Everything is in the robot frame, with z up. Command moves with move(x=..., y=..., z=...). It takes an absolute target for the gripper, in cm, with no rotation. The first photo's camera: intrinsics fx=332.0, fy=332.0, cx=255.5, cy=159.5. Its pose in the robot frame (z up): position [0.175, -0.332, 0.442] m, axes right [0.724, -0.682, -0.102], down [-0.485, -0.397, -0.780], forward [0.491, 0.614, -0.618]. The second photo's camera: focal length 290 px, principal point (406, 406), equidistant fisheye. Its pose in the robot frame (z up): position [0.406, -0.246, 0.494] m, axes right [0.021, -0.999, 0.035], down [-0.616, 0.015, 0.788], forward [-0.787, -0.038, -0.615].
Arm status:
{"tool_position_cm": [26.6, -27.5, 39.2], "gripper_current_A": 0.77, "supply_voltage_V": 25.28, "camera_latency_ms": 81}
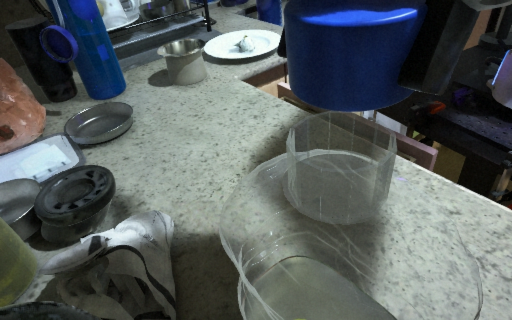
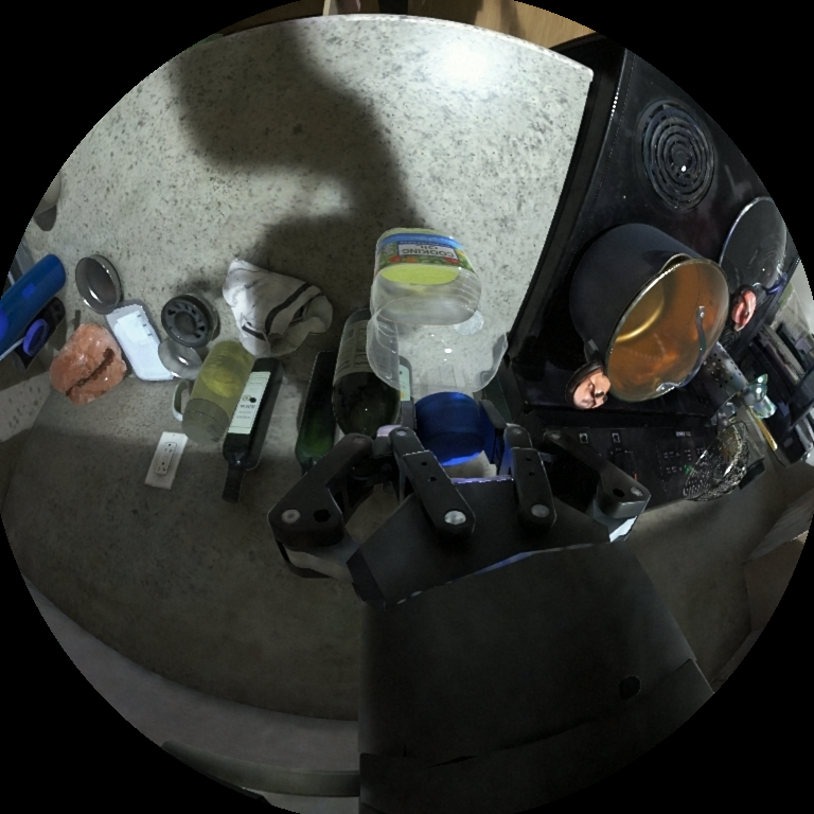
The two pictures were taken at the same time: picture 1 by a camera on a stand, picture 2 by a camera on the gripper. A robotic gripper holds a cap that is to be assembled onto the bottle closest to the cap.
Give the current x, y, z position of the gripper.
[26.6, -27.5, 39.2]
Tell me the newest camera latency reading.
81 ms
